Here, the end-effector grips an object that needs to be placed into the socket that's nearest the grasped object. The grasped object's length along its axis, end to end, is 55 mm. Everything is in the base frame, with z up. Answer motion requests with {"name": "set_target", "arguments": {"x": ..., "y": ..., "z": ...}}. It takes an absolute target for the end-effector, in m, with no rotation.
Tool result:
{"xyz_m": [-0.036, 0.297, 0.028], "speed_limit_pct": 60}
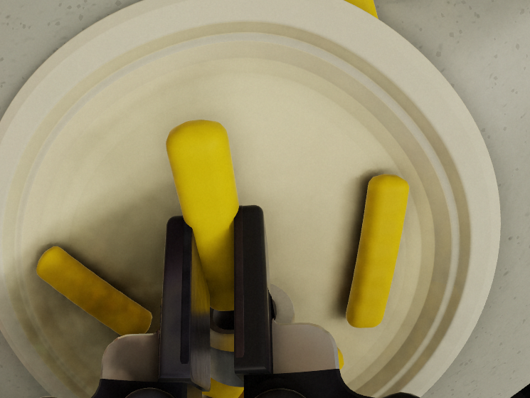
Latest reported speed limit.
60%
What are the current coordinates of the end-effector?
[-0.036, 0.297, 0.028]
